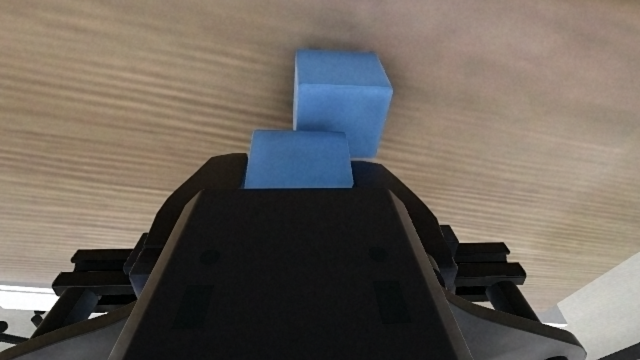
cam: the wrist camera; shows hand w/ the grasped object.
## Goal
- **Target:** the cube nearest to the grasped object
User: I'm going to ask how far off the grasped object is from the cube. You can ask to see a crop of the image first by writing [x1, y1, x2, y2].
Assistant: [130, 0, 470, 340]
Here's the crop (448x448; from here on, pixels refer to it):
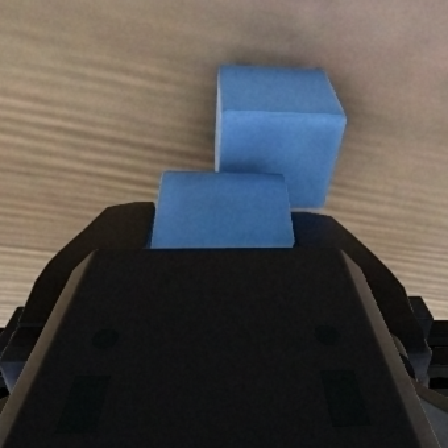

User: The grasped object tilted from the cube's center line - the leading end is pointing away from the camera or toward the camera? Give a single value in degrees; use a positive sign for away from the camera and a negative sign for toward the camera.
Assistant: -2

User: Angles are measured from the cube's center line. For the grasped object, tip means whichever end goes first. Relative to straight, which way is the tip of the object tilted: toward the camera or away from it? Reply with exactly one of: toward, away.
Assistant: toward

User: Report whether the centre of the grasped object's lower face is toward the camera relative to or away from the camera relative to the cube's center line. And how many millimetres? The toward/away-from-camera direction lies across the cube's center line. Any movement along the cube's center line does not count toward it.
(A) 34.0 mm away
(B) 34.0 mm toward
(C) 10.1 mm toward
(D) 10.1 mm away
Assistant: D

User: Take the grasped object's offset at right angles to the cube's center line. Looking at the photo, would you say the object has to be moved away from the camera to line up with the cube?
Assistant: No

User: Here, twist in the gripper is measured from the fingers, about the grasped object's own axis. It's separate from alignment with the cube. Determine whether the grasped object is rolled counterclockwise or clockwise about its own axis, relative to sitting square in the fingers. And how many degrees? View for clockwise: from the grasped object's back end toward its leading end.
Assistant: 3 degrees clockwise
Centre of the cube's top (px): (277, 167)
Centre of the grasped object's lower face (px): (222, 214)
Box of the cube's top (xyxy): [216, 112, 349, 212]
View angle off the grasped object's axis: 45 degrees
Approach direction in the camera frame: [-0.06, -0.71, 0.70]
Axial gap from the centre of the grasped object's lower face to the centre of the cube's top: 4.3 mm
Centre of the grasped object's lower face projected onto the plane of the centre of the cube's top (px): (222, 203)
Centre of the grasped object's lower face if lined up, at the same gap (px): (279, 178)
